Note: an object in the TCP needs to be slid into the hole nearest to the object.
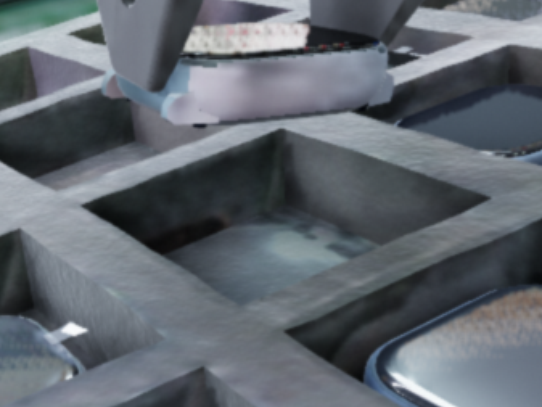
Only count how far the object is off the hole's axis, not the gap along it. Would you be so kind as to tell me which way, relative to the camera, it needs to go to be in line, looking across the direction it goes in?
Away from the camera
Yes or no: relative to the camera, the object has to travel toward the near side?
No
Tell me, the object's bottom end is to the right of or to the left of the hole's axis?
left
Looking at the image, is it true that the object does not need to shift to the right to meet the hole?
No
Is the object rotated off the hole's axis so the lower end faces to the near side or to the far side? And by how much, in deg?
8° to the near side
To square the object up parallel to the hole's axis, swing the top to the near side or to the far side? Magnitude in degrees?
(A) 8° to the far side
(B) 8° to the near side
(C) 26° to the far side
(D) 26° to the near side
B
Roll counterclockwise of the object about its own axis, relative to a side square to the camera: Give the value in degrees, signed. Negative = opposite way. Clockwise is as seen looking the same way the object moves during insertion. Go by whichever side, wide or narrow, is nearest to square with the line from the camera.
35
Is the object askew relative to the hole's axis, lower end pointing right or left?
left
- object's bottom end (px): (241, 108)
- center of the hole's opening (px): (265, 202)
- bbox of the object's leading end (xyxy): [115, 86, 380, 136]
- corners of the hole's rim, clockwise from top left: (75, 205), (283, 128), (497, 199), (241, 308)
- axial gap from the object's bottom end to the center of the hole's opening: 22.4 mm
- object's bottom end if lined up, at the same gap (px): (258, 101)
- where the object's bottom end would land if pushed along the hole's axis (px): (248, 209)
